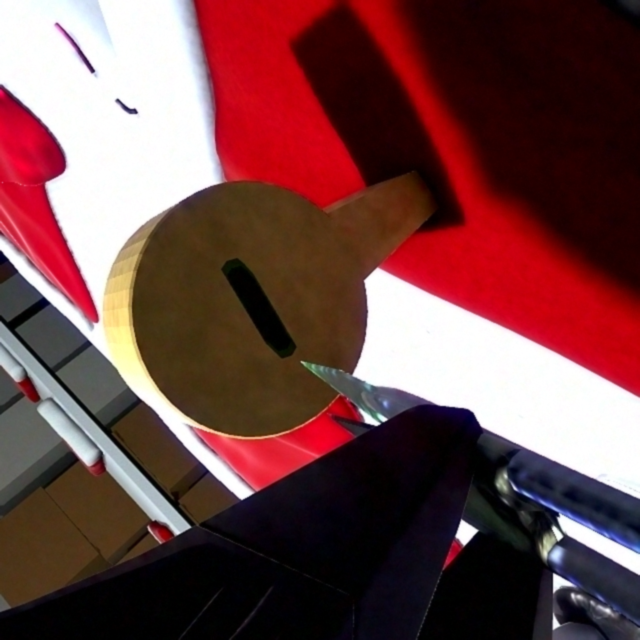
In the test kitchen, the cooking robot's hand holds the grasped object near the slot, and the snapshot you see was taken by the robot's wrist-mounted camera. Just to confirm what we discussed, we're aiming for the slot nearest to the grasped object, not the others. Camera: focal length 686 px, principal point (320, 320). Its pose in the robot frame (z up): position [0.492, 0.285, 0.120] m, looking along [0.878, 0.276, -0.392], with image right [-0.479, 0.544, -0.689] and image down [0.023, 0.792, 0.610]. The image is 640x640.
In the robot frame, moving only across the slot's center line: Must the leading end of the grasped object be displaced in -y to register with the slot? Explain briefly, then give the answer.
Move down in the image ≈ -16.6 mm, along [0.00, 0.76, 0.64]
Move away from the camera ≈ -9.4 mm, along [0.00, 0.64, -0.76]
y: -16.6 × 0.76 + -9.4 × 0.64 = -18.6 mm
=> Yes
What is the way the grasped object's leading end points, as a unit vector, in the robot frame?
[0.98, -0.11, -0.14]
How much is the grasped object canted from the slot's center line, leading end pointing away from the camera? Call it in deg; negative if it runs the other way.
2
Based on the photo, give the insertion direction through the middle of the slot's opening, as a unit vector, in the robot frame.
[1.00, 0.00, 0.00]
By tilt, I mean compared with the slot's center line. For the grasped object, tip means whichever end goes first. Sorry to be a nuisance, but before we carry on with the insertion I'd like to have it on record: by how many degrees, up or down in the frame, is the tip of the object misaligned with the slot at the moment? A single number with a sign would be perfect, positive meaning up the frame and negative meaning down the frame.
+10°
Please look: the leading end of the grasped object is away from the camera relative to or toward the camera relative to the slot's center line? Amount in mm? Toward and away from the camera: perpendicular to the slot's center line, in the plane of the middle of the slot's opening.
Away, 9.4 mm
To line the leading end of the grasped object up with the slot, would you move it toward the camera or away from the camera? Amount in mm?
Toward, 9.4 mm
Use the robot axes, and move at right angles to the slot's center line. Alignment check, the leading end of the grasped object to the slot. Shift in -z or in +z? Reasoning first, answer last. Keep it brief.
Move down in the image ≈ -16.6 mm, along [0.00, 0.76, 0.64]
Move away from the camera ≈ -9.4 mm, along [0.00, 0.64, -0.76]
z: -16.6 × 0.64 + -9.4 × -0.76 = -3.5 mm
=> -z
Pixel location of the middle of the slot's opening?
(259, 309)
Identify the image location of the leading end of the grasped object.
(313, 387)
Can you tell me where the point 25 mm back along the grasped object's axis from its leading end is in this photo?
(371, 419)
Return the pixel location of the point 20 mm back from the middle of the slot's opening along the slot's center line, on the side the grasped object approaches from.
(301, 305)
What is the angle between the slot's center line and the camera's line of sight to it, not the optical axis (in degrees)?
24°
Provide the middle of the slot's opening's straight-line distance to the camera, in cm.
15.1 cm
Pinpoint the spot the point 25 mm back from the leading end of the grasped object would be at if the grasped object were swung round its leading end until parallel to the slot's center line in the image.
(378, 396)
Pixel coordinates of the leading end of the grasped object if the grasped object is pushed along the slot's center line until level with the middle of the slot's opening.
(295, 385)
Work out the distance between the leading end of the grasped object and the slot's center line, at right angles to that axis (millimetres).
19.1 mm
